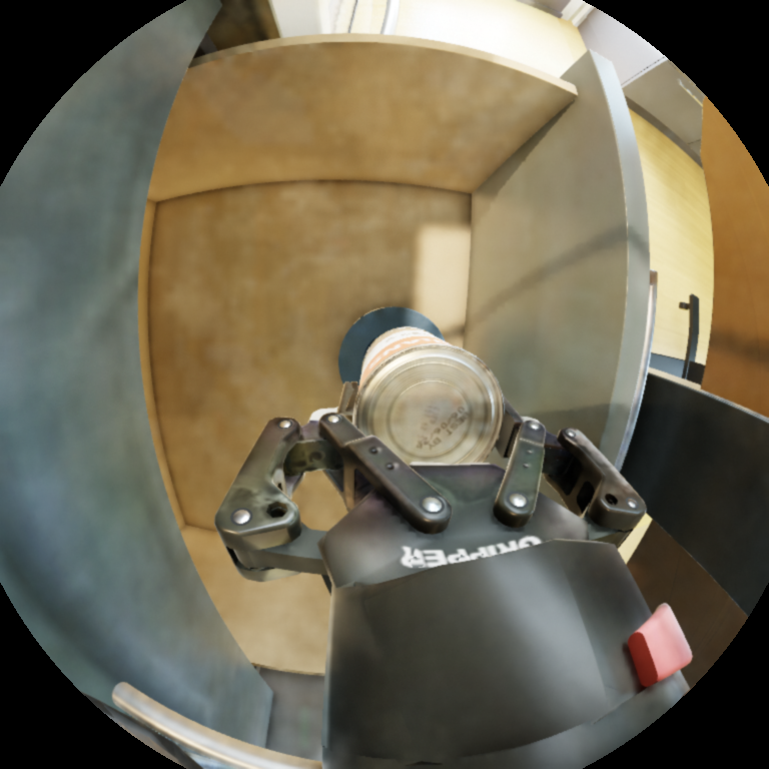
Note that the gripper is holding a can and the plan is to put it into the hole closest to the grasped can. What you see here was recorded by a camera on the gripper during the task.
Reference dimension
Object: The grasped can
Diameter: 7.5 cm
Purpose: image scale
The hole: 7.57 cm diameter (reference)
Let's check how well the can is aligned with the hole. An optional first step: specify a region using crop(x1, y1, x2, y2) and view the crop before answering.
crop(350, 260, 550, 460)
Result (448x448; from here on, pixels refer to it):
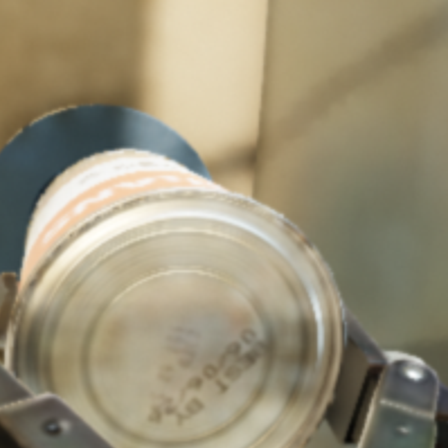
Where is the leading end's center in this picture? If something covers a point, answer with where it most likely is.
(127, 250)
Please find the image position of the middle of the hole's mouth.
(99, 231)
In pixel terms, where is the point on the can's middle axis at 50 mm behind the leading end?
(144, 287)
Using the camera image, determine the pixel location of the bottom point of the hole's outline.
(98, 299)
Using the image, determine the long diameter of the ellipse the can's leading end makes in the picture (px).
201 px
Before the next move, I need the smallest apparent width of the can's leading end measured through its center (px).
194 px
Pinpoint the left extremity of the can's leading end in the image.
(25, 251)
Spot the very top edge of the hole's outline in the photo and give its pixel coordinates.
(99, 159)
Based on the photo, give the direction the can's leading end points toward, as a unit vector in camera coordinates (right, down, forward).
[-0.03, -0.26, 0.97]
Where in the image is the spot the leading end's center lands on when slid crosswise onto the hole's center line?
(125, 282)
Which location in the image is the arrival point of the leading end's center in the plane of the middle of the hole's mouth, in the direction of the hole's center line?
(100, 208)
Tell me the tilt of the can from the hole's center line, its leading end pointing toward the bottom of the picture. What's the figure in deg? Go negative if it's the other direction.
0
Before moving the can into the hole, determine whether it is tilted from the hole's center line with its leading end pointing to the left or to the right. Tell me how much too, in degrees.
right, 2°
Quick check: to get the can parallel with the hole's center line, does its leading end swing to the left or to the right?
left
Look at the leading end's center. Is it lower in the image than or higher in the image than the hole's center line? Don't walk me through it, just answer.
higher
